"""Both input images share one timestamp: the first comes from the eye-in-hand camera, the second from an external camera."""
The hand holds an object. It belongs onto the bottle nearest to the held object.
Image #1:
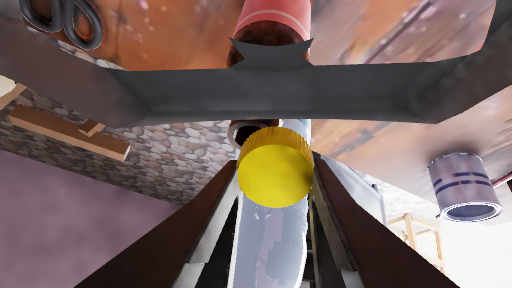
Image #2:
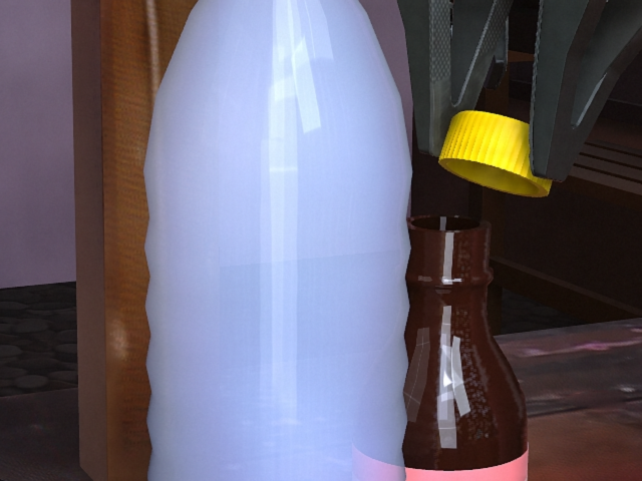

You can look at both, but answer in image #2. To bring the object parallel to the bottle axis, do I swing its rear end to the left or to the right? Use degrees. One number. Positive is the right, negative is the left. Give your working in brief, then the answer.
Leading end at [493, 177]
10 mm back along its center line: [503, 143]
If it were straight, that would be at [494, 141]
The difference has a component of 9.8 px to the right
At about 3.69 px/mm, that's 9.8 / 3.69 = 2.7 mm
Its rear end leans asin(2.7 / 10) = 16° that way, so its leading end points to the left
So: -16

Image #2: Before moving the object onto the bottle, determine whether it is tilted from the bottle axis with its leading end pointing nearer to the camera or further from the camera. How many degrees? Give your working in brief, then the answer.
If it were straight, the object would be seen about 80° from end-on
It's seen about 101° from end-on
Its rear end leans 101 - 80 = 21° further from the camera, so its leading end points nearer to the camera
So: Nearer, 21°

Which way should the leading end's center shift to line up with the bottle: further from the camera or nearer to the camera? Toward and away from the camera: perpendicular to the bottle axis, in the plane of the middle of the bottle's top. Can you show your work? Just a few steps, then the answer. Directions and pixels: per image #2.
Image #2: leading end at [493, 177], bottle at [445, 223]
Image #1: leading end at [275, 159], bottle at [253, 138]
Let g be the gap along the axis, d the offset away from image #2's camera, and s the offset to the right in image #2
s ≈ 12.7 mm
In image #2 it looks 12.7 mm out along the axis: 0.98 g + 0.2 d = 12.7
In image #1 it looks 11.2 mm across the axis (right is positive): -0.63 d + 0.78 s = 11.2
Solving: g = 13.4 mm, d = -2.1 mm
So: Further
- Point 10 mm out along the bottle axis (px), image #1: [249, 156]
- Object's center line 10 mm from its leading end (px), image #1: [275, 172]
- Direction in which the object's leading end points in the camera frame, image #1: [0.09, -0.46, 0.89]
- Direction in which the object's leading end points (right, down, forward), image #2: [-0.30, 0.94, -0.13]
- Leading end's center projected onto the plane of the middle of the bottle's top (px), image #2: [491, 226]
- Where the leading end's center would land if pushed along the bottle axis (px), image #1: [278, 135]
